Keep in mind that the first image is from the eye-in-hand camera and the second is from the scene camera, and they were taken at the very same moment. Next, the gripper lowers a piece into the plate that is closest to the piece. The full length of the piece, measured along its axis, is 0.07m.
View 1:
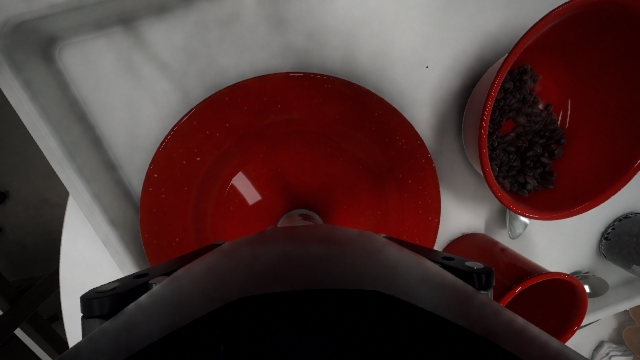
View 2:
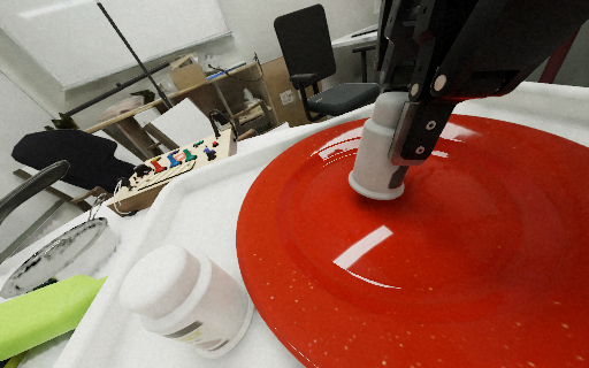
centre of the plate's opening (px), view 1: [302, 227]
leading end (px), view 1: [300, 233]
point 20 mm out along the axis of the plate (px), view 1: [304, 238]
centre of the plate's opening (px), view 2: [379, 188]
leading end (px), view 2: [374, 183]
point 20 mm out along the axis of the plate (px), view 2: [379, 170]
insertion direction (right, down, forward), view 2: [0.28, 0.74, 0.61]
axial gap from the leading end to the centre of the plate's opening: 5.9 mm
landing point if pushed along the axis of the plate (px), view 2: [374, 187]
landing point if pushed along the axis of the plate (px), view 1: [300, 230]
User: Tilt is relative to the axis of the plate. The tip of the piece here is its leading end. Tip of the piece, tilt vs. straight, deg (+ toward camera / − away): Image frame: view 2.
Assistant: 6°
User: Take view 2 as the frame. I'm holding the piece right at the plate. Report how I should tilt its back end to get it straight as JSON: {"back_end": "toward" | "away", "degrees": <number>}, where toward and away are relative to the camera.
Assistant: {"back_end": "toward", "degrees": 6}
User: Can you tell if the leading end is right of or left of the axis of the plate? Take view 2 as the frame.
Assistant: left
